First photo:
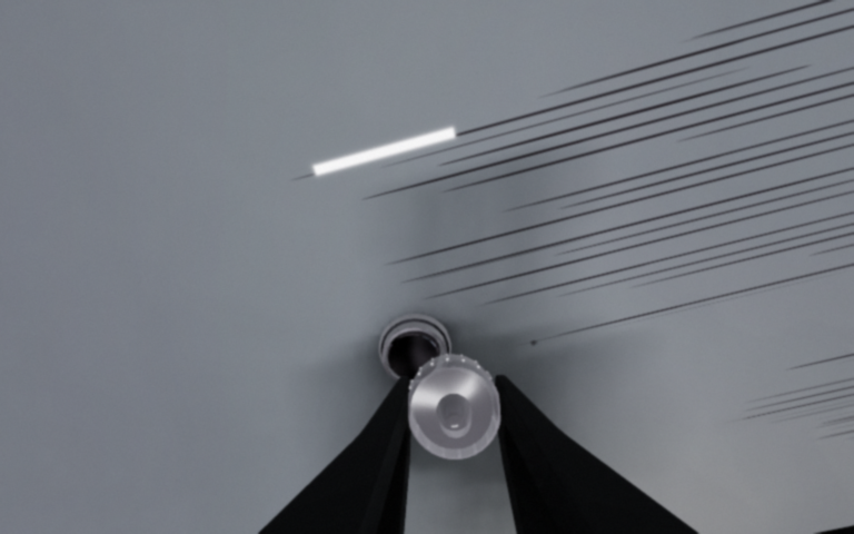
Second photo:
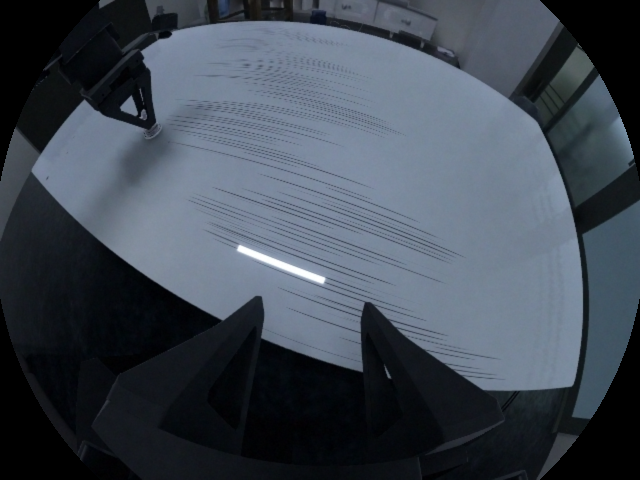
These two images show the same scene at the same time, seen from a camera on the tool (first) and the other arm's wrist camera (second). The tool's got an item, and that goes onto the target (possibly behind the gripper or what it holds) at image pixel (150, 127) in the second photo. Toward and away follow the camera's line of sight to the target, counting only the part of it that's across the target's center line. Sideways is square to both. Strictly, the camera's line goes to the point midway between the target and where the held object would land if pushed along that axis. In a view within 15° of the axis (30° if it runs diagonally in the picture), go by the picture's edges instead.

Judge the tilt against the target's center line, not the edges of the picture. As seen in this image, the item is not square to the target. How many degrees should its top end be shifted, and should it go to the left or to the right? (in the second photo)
19.9 degrees, to the left
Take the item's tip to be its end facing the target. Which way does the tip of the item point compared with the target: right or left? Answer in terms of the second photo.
Left
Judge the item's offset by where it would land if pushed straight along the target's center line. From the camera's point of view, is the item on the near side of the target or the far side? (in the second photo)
The near side.
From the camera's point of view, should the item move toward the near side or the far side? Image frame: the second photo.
Toward the far side.
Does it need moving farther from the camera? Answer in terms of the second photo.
Yes.
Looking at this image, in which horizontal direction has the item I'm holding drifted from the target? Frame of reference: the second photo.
To the left.
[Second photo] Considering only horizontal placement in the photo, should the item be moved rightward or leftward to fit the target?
It should be moved rightward.
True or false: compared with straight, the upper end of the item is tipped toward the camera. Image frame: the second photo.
False
